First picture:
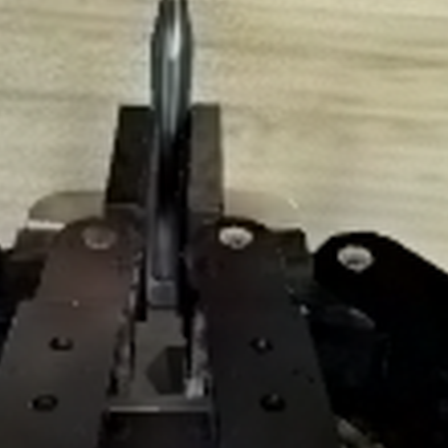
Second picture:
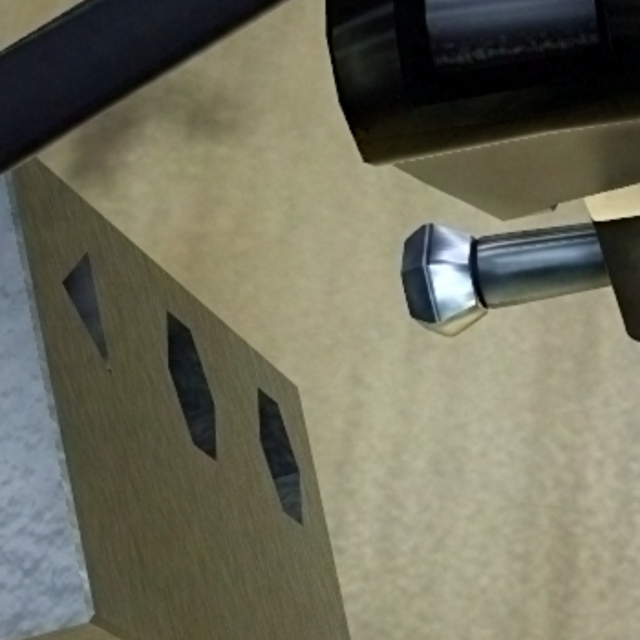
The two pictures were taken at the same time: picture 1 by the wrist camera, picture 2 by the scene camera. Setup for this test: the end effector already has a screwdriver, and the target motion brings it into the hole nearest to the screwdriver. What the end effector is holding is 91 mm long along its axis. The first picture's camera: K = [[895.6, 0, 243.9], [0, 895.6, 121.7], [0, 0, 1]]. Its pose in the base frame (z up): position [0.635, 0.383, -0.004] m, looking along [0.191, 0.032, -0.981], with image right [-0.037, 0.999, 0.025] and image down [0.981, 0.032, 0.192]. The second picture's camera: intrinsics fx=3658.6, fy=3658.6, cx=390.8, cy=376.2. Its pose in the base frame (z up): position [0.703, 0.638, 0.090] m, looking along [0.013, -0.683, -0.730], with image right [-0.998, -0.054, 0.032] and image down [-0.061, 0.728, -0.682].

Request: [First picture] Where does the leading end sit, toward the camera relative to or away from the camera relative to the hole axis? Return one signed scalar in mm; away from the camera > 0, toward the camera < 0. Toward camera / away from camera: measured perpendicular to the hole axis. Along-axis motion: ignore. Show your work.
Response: The first picture: leading end at (165, 298), hole at (180, 369)
The second picture: leading end at (411, 285), hole at (191, 386)
Let g be the gap along the axis, d the offset away from the first picture's camera, and s the offset to the right in the first picture
s ≈ -0.9 mm
In the first picture it looks 14.4 mm out along the axis: 0.7 g + 0.72 d = 14.4
In the second picture it looks 24.6 mm out along the axis: 0.97 g + 0.18 d - 0.14 s = 24.6
Solving: g = 26.3 mm, d = -5.5 mm
=> -5.5
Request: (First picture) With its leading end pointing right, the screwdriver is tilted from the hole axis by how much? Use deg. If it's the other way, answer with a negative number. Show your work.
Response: Leading end at (165, 298)
50 mm back along its center line: (171, 85)
If it were straight, that would be at (130, 87)
The difference has a component of 40.3 px right
At about 5.63 px/mm, that's 40.3 / 5.63 = 7.2 mm
Its rear end leans asin(7.2 / 50) = 8° that way, so its leading end points left
=> -8
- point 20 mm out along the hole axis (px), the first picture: (170, 302)
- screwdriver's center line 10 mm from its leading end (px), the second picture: (504, 270)
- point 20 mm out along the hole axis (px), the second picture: (371, 336)
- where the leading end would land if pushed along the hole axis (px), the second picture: (173, 351)
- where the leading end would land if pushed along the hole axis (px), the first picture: (179, 387)
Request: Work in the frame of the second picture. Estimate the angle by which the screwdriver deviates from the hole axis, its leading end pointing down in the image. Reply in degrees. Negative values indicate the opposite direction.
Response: -6
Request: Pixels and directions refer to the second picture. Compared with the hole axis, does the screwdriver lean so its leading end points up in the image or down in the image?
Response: up
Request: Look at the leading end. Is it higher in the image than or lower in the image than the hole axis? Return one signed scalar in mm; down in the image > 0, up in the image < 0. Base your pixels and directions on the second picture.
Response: -4.0
